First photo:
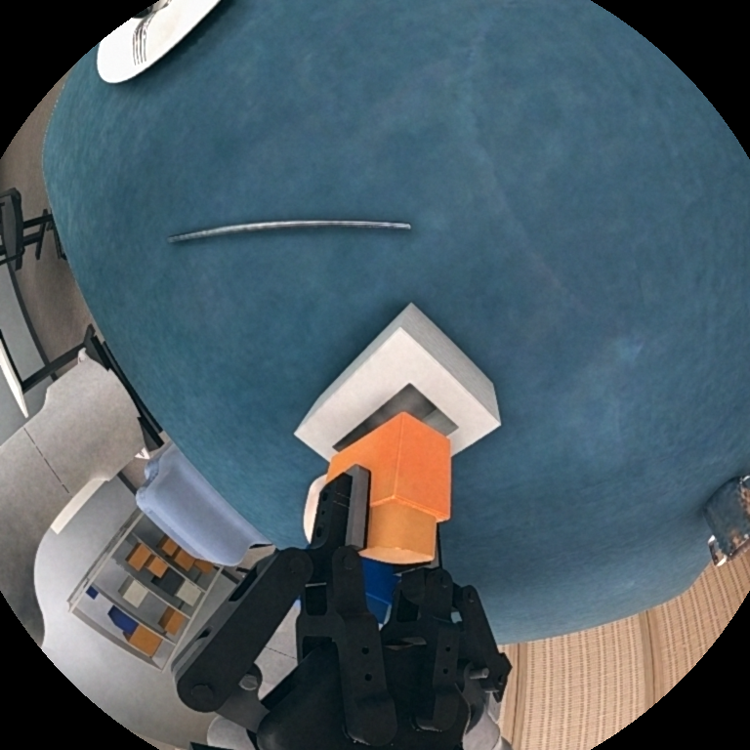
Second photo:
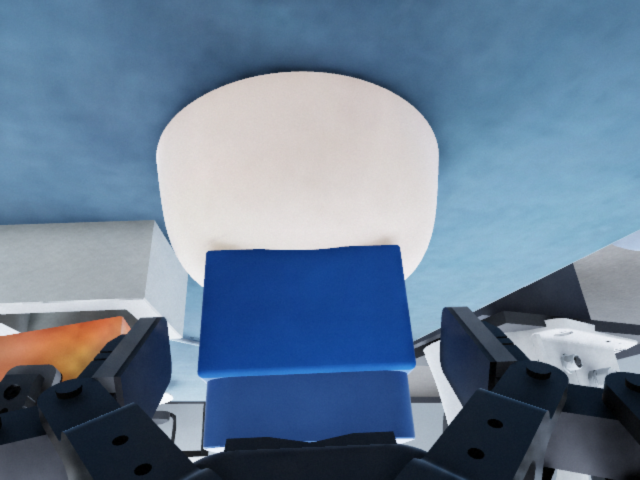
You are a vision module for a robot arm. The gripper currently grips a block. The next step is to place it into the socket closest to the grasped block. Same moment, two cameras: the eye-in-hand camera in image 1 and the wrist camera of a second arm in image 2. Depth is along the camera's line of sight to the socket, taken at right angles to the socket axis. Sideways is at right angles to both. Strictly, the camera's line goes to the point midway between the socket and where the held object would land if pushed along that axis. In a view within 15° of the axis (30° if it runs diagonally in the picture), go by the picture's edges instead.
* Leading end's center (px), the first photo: [385, 450]
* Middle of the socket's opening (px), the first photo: [390, 439]
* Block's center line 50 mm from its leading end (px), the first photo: [371, 544]
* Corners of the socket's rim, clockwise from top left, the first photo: [331, 447], [409, 382], [459, 427], [375, 480]
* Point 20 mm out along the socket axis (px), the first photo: [382, 465]
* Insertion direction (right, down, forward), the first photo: [0.23, -0.48, 0.85]
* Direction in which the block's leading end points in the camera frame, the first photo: [0.14, -0.69, 0.71]
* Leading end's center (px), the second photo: [69, 341]
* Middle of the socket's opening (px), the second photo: [72, 322]
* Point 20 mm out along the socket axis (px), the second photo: [64, 362]
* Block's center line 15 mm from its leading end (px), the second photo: [64, 369]
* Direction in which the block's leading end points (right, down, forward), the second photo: [-0.19, -0.76, 0.63]
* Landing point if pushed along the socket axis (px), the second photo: [73, 323]
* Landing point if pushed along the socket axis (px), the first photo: [389, 438]
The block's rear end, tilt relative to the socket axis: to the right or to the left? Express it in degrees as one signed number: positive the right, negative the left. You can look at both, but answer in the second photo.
+1.2
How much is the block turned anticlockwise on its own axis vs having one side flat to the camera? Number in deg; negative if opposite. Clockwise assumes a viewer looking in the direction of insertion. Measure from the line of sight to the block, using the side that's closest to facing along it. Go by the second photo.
+26.9
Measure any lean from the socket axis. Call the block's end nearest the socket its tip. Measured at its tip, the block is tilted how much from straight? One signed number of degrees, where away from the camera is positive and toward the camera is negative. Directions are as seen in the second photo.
+15.2°
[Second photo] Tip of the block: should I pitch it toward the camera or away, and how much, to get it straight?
Toward, 15.2°
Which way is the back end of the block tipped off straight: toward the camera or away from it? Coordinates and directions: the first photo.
The back end is tipped away from the camera.
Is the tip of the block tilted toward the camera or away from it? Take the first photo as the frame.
toward
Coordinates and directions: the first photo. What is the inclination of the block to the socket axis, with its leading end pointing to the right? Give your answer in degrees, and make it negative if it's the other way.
-7.2
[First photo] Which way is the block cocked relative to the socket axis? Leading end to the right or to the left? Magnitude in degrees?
Left, 7.2 degrees
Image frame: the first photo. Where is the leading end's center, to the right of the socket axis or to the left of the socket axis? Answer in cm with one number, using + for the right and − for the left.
-0.06
